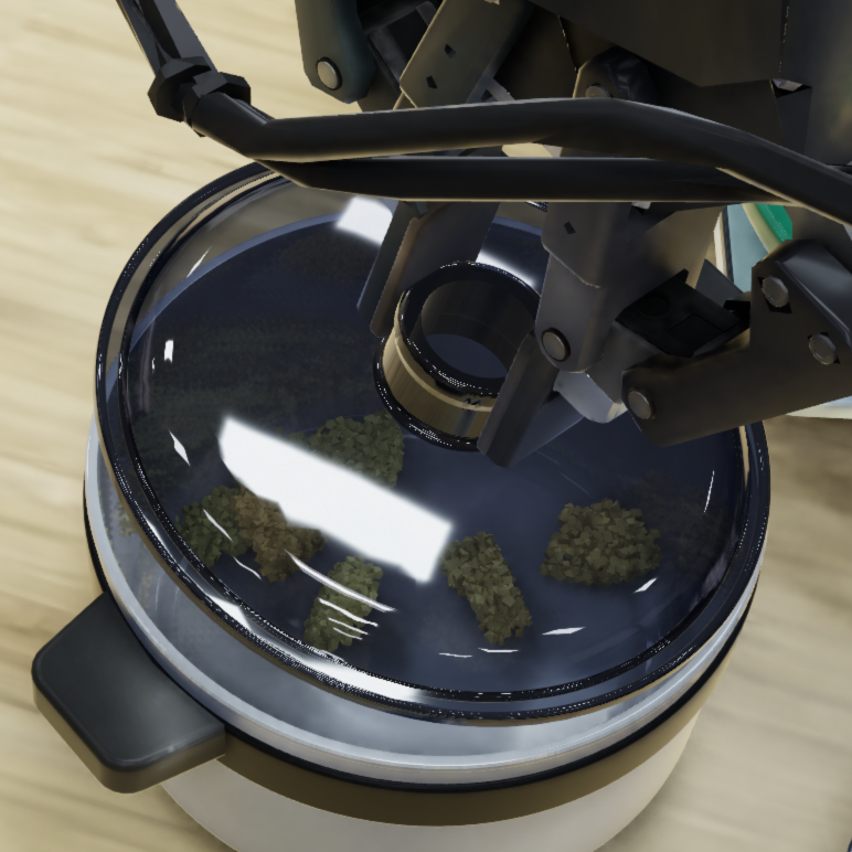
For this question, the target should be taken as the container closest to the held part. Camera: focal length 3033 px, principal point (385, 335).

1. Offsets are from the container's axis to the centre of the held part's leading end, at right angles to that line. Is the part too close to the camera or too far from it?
Too far
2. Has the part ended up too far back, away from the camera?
Yes
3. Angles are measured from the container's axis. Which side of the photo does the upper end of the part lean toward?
The right.
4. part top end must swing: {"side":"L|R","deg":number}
{"side":"L","deg":10}
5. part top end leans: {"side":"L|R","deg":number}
{"side":"R","deg":10}
